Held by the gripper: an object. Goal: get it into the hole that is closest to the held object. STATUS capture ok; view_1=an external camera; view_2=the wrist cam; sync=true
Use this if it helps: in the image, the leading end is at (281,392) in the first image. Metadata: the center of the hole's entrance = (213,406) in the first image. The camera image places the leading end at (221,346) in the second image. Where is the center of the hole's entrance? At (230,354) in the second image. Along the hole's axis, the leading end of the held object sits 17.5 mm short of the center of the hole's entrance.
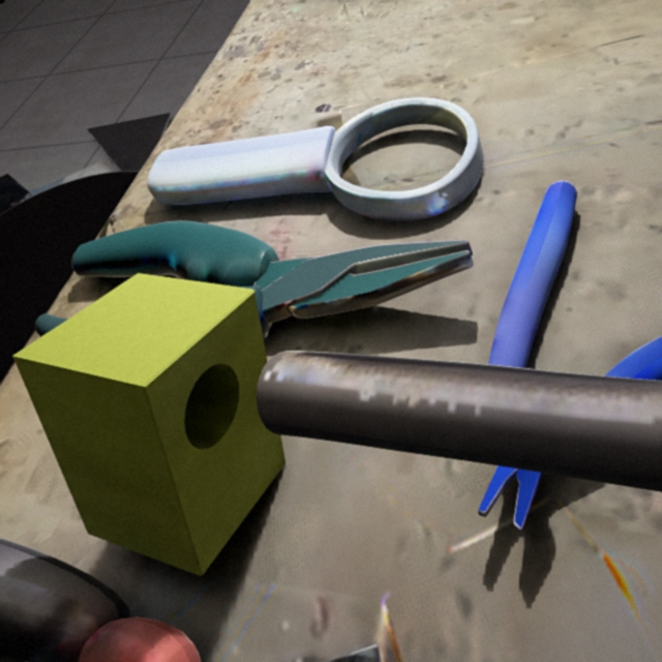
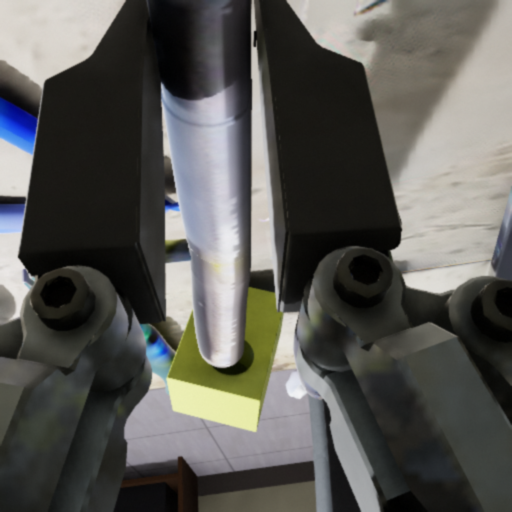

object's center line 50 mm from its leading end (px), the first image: (519,415)
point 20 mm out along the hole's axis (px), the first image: (290,424)
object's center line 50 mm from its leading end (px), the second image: (219,295)
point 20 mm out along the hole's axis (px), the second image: (231,331)
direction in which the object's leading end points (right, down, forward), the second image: [-0.04, 0.48, 0.88]
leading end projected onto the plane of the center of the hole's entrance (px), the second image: (222,366)
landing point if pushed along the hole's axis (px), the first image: (213,378)
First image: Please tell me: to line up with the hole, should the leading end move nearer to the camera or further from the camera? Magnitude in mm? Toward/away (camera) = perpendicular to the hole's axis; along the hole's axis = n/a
further, 2.6 mm
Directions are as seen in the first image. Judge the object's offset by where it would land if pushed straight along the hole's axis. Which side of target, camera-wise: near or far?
Near.
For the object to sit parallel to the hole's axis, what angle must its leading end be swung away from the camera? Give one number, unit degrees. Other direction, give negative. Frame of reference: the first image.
-7
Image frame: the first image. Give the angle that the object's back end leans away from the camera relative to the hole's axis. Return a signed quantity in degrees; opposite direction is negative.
-7
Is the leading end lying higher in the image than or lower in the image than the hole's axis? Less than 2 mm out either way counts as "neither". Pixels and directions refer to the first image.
higher
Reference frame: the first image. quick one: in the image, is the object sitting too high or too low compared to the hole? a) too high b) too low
a
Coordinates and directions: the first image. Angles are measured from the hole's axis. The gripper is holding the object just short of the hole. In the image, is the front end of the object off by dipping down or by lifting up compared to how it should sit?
down
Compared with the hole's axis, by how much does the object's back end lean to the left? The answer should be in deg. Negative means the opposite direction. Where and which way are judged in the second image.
1
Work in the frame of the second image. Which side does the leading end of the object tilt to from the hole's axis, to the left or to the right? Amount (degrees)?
right, 1 degree
